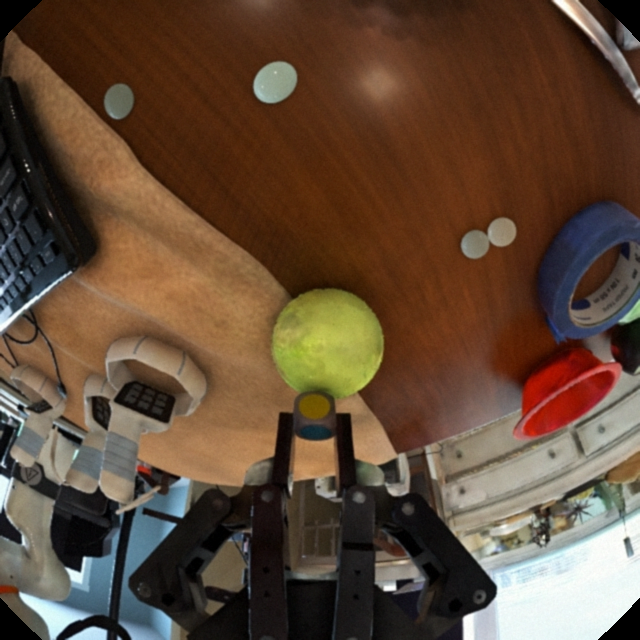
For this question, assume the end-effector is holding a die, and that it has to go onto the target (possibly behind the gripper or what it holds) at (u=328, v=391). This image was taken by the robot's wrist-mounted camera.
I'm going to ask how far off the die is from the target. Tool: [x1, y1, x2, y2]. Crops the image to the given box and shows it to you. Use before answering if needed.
[270, 360, 370, 460]
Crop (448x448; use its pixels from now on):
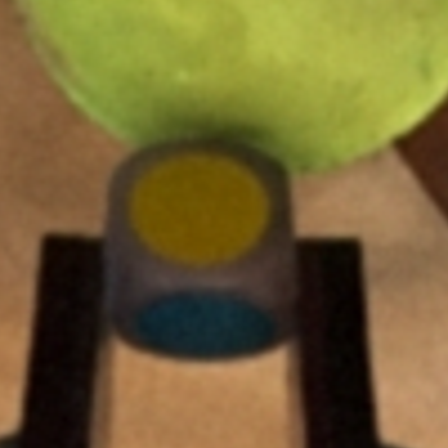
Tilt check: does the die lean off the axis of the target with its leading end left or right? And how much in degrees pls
0.4° left
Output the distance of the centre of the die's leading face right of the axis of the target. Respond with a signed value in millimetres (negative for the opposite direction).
-6.8
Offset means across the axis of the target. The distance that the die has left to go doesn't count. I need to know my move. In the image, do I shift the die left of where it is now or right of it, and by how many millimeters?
Right of it, 6.8 mm
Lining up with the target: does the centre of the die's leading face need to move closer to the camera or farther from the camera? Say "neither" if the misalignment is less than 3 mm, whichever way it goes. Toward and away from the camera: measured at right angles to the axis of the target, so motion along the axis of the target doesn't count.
Closer
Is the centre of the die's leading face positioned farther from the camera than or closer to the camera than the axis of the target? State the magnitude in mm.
4.3 mm farther
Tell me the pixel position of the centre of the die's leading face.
(201, 182)
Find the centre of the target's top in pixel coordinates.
(260, 140)
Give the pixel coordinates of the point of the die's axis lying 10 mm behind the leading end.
(200, 256)
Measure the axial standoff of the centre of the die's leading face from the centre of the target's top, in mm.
3.0
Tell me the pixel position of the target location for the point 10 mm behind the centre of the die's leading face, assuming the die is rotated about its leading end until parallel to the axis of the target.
(200, 258)
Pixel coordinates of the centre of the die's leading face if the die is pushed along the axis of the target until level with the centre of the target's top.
(201, 160)
